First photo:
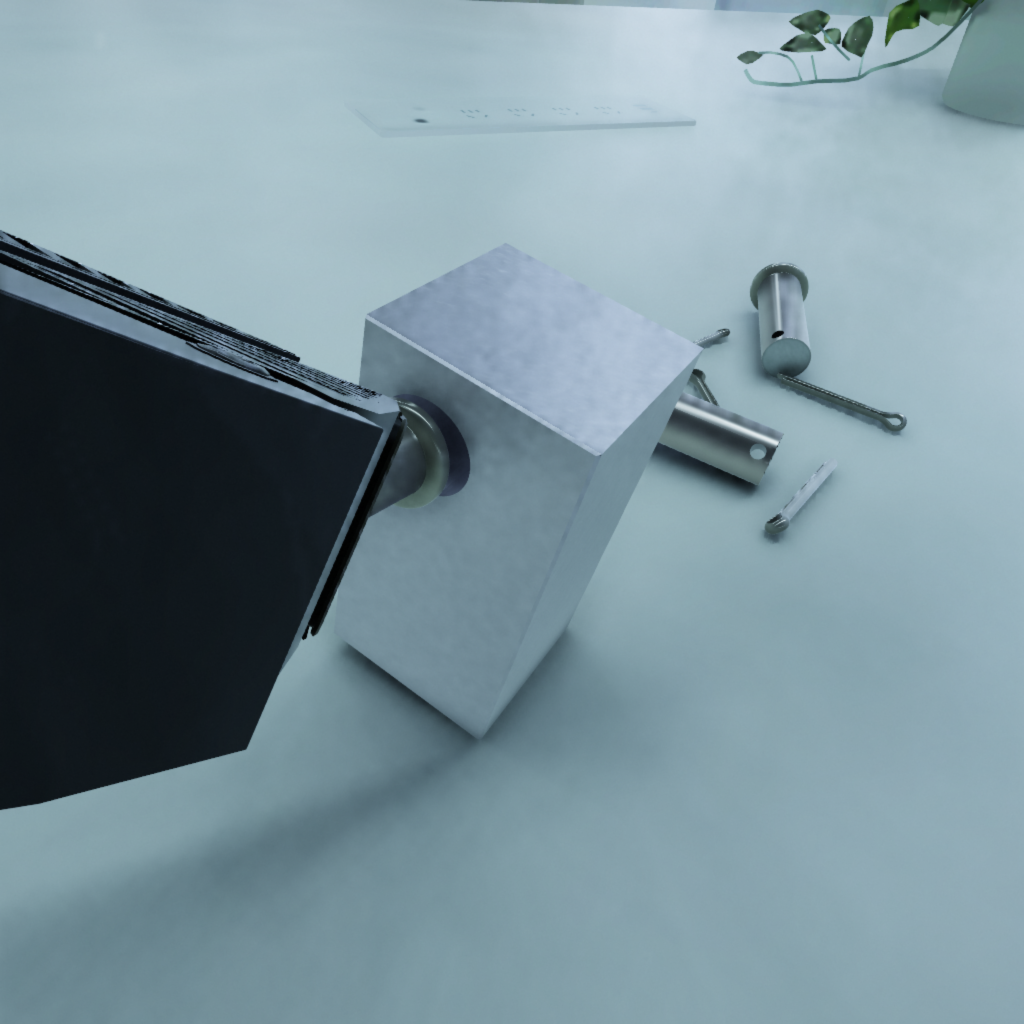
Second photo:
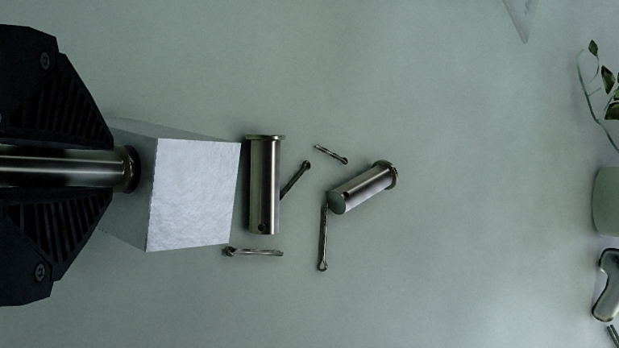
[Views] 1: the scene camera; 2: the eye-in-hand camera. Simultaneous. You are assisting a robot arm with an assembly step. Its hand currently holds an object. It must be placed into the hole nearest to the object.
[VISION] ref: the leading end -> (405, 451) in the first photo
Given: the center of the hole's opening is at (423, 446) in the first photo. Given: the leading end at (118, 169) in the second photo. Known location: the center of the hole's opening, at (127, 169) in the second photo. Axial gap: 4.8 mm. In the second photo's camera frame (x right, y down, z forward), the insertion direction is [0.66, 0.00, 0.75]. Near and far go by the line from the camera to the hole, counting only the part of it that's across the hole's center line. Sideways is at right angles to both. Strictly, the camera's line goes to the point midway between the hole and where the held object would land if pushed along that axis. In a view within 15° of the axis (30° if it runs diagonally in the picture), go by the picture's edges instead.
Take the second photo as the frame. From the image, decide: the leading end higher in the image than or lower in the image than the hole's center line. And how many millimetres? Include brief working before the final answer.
Leading end at (118, 169), hole at (127, 169)
Gap along the axis ≈ 4.8 mm
Pushed straight in, it lands at (129, 169)
Its miss has a component of 0.1 px toward the top of the picture
Scale that way ≈ 2.49 px/mm
Offset = 0.1 / 2.49 = 0.0 mm
Final answer: 0.0 mm
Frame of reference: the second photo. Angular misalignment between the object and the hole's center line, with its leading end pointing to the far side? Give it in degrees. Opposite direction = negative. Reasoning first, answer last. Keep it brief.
If it were straight, the object would be seen about 60° from end-on
It's seen about 49° from end-on
Its rear end leans 60 - 49 = 11° to the near side, so its leading end points to the far side
Final answer: +11
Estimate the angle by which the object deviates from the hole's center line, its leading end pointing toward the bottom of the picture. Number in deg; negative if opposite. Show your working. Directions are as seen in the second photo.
Leading end at (118, 169)
30 mm back along its center line: (50, 167)
If it were straight, that would be at (41, 168)
The difference has a component of 1.1 px toward the top of the picture
At about 2.84 px/mm, that's 1.1 / 2.84 = 0.4 mm
Its rear end leans asin(0.4 / 30) = 1° that way, so its leading end points toward the bottom of the picture
Final answer: +1
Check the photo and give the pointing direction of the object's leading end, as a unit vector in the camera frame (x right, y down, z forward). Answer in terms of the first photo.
[0.52, -0.36, 0.78]
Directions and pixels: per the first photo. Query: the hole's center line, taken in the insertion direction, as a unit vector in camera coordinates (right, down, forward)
[0.53, -0.52, 0.67]
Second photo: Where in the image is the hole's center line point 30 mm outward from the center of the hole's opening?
(53, 168)
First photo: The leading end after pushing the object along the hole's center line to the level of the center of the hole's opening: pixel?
(422, 438)
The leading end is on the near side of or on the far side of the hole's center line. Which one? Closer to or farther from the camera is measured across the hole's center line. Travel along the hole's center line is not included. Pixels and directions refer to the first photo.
near side
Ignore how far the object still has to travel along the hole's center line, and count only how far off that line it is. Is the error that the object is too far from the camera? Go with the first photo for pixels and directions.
No
